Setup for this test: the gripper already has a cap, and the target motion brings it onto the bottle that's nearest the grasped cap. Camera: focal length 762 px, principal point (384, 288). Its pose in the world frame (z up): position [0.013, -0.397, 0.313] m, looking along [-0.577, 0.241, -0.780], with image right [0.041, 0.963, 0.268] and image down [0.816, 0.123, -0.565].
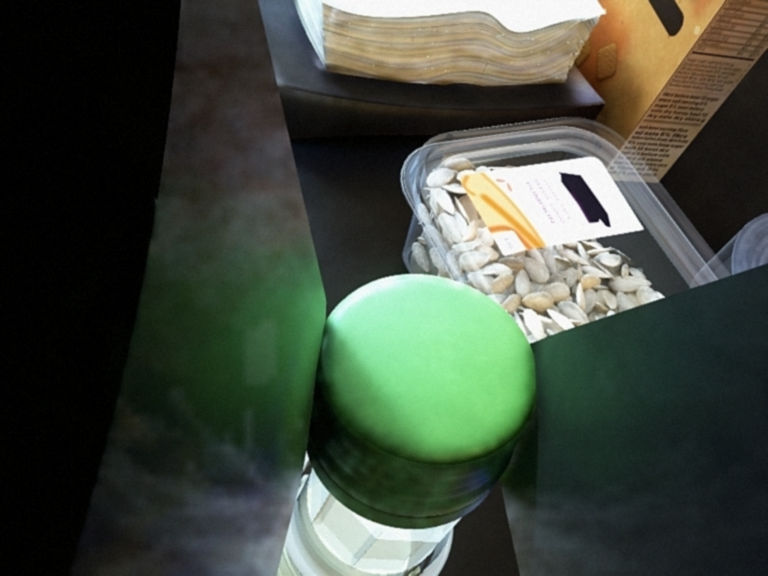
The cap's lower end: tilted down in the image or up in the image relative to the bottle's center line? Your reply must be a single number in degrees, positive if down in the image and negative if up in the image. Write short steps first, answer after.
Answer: Lower end at (405, 429)
10 mm back along its center line: (419, 389)
If it were straight, that would be at (430, 393)
The difference has a component of 2.8 px up in the image
At about 7.7 px/mm, that's 2.8 / 7.7 = 0.4 mm
Its upper end leans asin(0.4 / 10) = 2° that way, so its lower end points down in the image
=> 2
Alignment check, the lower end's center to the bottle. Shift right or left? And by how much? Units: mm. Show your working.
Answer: Lower end at (405, 429), bottle at (404, 464)
Gap along the axis ≈ 4.2 mm
Pushed straight on, it lands at (395, 443)
Its miss has a component of 8.3 px left
Scale that way ≈ 7.47 px/mm
Offset = 8.3 / 7.47 = 1.1 mm
=> 1.1 mm right
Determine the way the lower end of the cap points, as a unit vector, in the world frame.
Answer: [0.04, 0.12, -0.99]
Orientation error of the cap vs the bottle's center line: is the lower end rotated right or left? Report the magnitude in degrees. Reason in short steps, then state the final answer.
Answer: Lower end at (405, 429)
10 mm back along its center line: (419, 389)
If it were straight, that would be at (430, 393)
The difference has a component of 10.4 px left
At about 8.31 px/mm, that's 10.4 / 8.31 = 1.3 mm
Its upper end leans asin(1.3 / 10) = 7° that way, so its lower end points right
=> 7° right
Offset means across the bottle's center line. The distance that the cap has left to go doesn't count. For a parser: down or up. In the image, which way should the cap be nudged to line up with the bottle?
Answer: down
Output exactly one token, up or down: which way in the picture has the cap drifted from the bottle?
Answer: up
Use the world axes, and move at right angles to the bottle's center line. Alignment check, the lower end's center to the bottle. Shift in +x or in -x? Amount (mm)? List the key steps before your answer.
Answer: Move right ≈ 1.1 mm, along [0.04, 1.00, 0.00]
Move down in the image ≈ 2.8 mm, along [1.00, -0.04, 0.00]
x: 1.1 × 0.04 + 2.8 × 1.0 = 2.8 mm
=> 2.8 mm +x
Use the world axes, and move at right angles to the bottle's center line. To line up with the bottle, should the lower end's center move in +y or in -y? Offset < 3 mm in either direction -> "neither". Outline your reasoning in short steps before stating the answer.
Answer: Move right ≈ 1.1 mm, along [0.04, 1.00, 0.00]
Move down in the image ≈ 2.8 mm, along [1.00, -0.04, 0.00]
y: 1.1 × 1.0 + 2.8 × -0.04 = 1.0 mm
=> neither
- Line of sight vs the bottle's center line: 28°
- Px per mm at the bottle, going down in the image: 7.4
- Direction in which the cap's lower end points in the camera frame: [-0.14, 0.61, 0.78]
